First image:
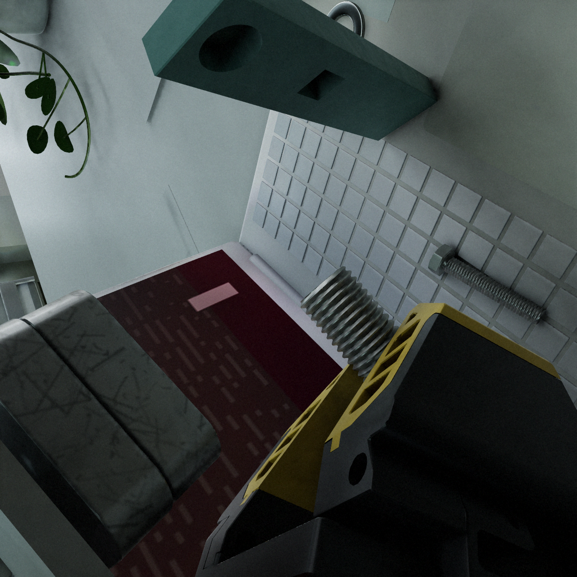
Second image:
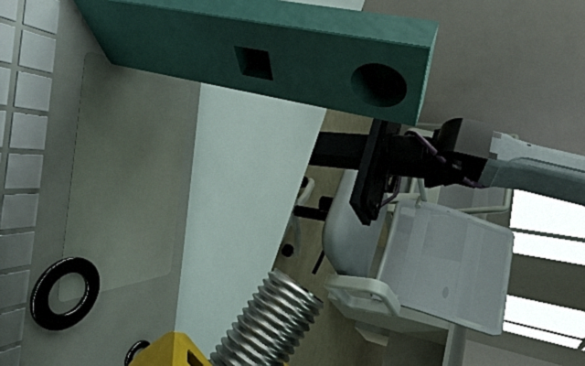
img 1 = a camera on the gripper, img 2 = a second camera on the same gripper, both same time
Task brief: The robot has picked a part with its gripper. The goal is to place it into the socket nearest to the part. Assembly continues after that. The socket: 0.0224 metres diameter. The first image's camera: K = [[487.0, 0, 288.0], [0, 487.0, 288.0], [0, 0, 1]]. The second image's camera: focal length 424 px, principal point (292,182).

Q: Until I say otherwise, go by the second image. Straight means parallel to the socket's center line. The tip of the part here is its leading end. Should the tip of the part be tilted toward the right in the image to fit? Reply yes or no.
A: no
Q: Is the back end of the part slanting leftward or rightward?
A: It slants leftward.
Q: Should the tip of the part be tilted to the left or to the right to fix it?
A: The tip should be tilted to the left.
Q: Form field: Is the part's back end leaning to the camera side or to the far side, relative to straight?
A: The back end leans 16° to the far side.
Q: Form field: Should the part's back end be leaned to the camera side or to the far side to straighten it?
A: The back end should be leaned 16° to the camera side.
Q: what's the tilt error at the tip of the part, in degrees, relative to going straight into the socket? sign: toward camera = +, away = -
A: +16°
